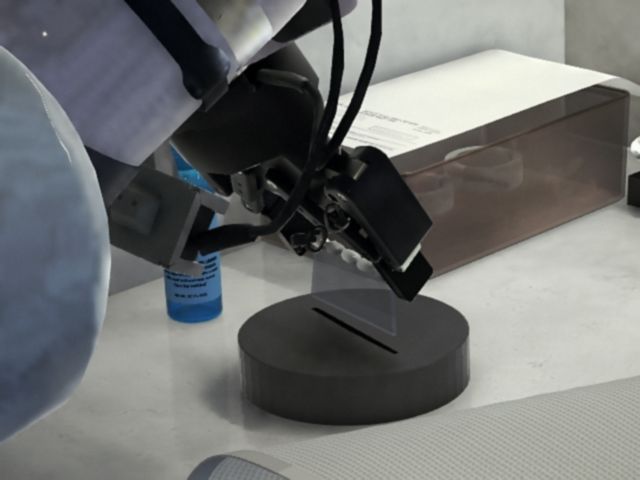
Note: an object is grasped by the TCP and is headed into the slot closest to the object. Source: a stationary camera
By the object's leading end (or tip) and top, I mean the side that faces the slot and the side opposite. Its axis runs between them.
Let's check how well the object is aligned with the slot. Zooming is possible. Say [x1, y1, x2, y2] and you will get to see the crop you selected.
[280, 190, 440, 350]
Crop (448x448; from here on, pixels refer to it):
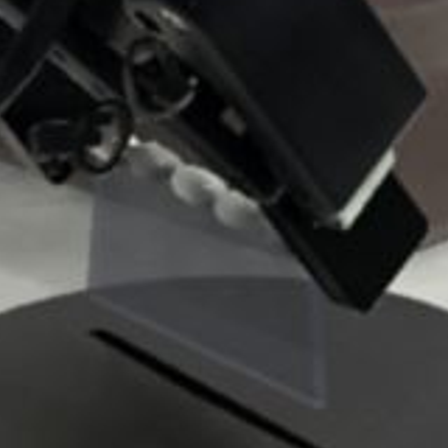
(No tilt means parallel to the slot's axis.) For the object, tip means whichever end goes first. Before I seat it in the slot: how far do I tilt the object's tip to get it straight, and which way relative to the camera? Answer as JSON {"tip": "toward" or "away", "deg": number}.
{"tip": "away", "deg": 2}
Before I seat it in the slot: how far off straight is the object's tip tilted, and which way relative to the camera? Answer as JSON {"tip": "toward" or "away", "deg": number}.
{"tip": "toward", "deg": 2}
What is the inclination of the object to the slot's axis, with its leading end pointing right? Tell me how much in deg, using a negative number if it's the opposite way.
-1
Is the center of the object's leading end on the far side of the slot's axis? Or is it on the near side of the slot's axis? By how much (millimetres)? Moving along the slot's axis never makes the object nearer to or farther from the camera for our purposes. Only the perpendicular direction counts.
0.5 mm to the far side
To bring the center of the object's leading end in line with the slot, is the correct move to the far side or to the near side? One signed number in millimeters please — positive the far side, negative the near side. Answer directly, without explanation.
-0.5
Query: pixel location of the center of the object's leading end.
(202, 351)
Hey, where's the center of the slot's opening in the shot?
(204, 392)
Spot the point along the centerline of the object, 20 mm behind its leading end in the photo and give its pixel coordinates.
(199, 247)
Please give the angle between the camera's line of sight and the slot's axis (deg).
67
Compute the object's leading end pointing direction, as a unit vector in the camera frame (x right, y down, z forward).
[0.03, 0.95, 0.31]
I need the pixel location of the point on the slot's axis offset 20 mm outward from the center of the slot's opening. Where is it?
(200, 290)
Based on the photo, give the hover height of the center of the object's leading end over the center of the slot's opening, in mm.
7.9
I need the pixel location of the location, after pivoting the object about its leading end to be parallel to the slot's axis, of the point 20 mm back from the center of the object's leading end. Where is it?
(198, 248)
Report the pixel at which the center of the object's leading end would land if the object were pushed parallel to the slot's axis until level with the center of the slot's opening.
(204, 391)
